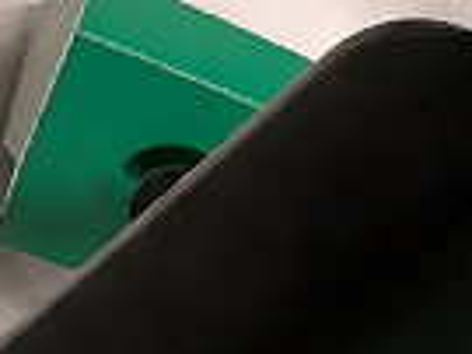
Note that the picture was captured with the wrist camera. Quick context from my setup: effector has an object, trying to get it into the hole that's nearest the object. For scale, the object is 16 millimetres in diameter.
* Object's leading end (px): [173, 202]
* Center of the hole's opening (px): [172, 189]
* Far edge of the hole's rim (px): [169, 230]
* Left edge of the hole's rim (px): [115, 185]
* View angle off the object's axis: 27.2°
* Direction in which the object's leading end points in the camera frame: [-0.01, -0.41, 0.91]
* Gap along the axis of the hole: 3.4 mm
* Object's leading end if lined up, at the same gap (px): [171, 202]
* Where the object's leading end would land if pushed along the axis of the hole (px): [174, 189]
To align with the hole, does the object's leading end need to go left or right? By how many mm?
Left, 0.4 mm
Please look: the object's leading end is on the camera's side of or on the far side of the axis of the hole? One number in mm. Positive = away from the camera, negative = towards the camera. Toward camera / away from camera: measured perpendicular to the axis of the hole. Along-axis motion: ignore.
0.0
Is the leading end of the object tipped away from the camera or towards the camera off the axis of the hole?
Away
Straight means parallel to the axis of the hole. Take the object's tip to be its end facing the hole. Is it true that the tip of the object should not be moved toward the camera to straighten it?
No
